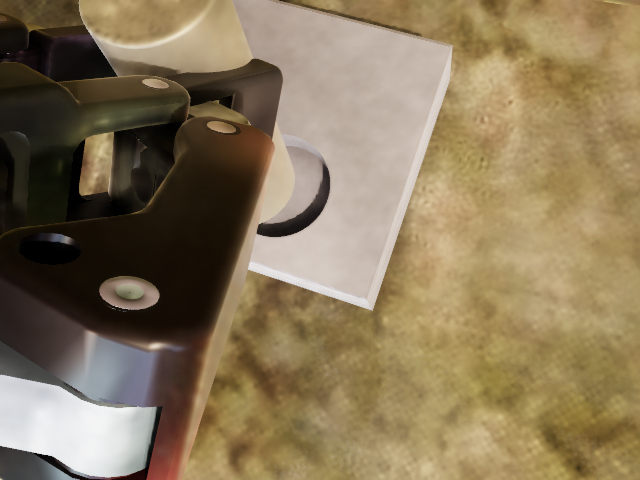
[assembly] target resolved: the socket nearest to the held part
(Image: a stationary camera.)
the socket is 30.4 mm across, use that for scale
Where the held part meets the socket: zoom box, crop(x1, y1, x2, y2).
crop(70, 0, 410, 340)
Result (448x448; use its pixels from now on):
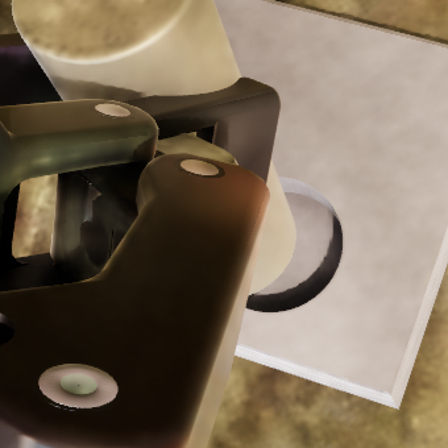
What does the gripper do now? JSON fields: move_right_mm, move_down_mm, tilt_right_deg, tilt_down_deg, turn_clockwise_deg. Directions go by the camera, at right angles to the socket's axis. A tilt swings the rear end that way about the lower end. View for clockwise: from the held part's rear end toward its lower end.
{"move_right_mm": 7.7, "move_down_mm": -0.5, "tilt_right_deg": 1, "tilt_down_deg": 12, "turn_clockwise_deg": 0}
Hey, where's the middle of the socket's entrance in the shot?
(272, 243)
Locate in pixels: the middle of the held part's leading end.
(232, 241)
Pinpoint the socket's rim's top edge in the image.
(273, 176)
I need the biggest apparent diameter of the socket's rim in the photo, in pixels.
141 px
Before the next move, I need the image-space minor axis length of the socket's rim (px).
133 px
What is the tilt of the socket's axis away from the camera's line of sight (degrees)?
19 degrees
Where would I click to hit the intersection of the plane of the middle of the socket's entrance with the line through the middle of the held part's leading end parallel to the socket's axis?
(237, 247)
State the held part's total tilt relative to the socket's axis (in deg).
12 degrees
